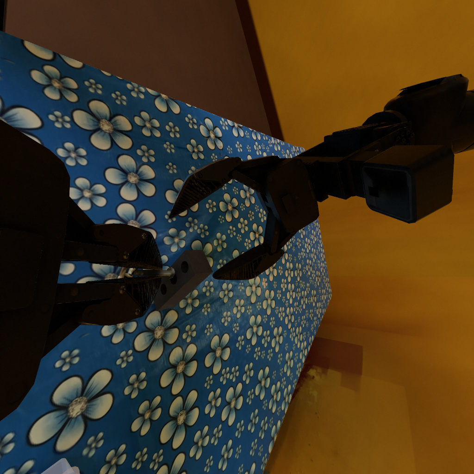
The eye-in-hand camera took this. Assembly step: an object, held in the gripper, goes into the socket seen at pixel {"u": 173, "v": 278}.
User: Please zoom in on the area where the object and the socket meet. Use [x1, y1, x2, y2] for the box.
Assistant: [110, 230, 210, 330]
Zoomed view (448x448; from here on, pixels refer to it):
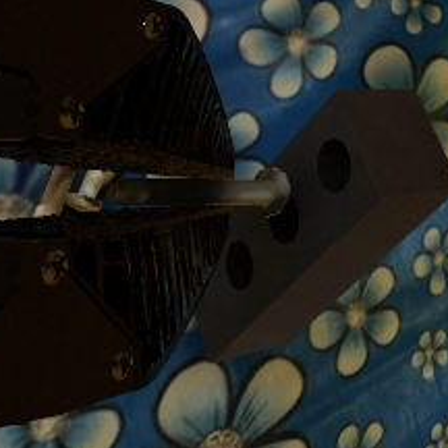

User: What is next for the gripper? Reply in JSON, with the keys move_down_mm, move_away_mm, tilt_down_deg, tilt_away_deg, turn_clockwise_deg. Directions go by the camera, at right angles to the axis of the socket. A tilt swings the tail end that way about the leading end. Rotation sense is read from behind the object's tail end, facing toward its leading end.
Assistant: {"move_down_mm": 6.6, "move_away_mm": 8.2, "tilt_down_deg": 4, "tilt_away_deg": 14, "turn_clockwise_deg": 0}
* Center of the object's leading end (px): [277, 191]
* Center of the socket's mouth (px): [283, 218]
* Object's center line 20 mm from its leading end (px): [212, 191]
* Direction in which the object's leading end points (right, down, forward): [0.42, 0.16, 0.89]
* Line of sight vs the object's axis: 43 degrees

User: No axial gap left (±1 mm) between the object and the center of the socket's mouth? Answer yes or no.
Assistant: No
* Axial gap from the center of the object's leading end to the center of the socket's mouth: 6.6 mm
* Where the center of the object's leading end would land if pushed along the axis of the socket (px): [301, 189]
